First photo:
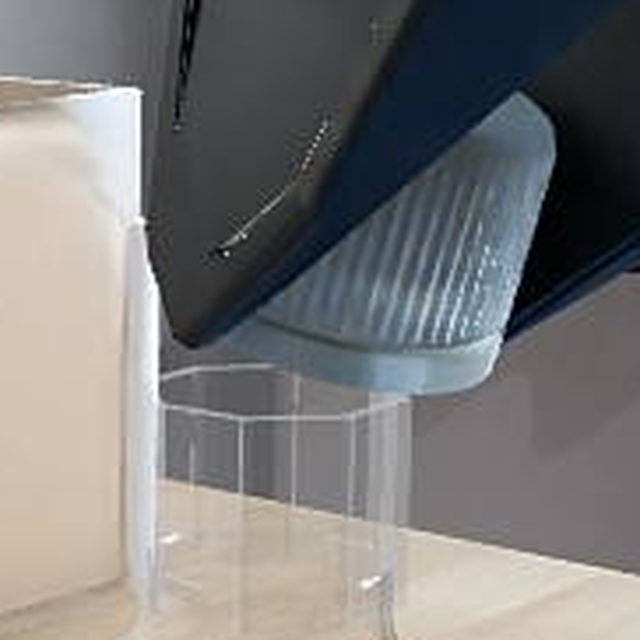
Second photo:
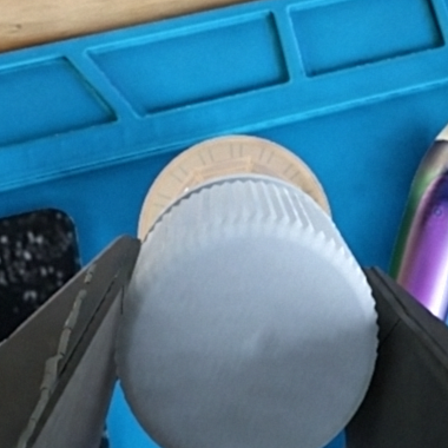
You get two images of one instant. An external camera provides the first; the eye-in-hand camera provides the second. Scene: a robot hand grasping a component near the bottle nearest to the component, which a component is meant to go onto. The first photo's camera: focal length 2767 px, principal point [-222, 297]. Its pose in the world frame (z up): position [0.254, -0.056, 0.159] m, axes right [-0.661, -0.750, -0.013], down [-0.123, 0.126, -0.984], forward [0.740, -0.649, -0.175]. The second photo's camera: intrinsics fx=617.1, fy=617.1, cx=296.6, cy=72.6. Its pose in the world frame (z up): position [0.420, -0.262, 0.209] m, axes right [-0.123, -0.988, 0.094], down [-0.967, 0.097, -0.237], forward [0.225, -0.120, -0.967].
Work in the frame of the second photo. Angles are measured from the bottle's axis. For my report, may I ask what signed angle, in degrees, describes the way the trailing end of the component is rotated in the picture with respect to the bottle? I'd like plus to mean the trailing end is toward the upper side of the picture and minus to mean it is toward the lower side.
-16°

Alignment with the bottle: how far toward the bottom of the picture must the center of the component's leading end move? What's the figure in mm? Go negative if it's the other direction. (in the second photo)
-6

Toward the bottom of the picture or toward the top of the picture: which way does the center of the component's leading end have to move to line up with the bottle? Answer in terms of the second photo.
Up

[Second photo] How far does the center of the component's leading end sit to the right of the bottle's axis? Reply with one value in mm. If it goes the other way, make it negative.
1

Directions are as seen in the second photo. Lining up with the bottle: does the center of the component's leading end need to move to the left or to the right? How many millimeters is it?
1 mm left

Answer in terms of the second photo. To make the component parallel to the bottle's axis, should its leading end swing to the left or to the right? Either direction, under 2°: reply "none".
Right
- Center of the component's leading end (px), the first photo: [324, 319]
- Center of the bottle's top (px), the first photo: [269, 391]
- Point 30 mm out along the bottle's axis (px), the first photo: [275, 80]
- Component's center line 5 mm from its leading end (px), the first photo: [338, 271]
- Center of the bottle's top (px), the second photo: [236, 234]
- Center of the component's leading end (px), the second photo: [242, 276]
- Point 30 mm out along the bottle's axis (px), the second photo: [236, 238]
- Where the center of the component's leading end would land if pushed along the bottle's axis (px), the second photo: [241, 272]
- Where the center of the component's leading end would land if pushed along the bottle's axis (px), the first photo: [322, 400]

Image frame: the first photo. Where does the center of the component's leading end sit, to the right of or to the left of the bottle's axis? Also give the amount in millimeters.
5 mm right

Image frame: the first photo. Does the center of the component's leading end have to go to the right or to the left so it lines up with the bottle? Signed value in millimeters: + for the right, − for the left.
-5
